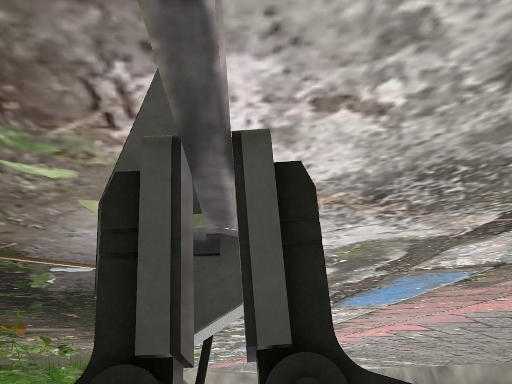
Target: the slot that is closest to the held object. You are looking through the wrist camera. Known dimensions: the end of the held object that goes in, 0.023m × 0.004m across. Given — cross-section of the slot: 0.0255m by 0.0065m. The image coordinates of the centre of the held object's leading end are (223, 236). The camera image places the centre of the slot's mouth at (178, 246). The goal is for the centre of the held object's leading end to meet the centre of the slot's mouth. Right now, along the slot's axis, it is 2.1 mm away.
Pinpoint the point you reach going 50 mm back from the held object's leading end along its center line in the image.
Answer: (215, 192)
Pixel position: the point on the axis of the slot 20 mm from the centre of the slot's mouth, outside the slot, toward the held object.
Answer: (171, 231)
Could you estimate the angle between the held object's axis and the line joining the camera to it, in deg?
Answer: 12°
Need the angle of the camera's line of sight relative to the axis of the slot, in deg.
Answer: 13°
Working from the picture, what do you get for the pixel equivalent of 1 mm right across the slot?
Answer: 3.2
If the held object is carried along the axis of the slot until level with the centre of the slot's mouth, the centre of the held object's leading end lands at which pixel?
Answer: (223, 238)
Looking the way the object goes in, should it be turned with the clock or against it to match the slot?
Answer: Against it
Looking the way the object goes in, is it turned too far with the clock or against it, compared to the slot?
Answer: With it
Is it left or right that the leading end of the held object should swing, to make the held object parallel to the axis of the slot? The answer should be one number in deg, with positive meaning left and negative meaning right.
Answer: 1
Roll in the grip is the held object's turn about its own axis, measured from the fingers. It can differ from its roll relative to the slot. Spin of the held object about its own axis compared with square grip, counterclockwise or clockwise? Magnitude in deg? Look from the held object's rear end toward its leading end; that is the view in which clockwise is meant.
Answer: Clockwise, 9°
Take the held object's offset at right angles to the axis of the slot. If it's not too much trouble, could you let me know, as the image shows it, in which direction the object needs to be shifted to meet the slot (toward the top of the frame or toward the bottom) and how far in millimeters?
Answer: Toward the bottom of the frame, 2.7 mm
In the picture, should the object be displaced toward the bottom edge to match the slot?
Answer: Yes
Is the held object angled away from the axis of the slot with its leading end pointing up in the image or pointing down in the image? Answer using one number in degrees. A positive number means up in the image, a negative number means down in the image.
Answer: 2
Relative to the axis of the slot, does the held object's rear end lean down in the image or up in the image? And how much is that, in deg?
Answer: Down, 2°
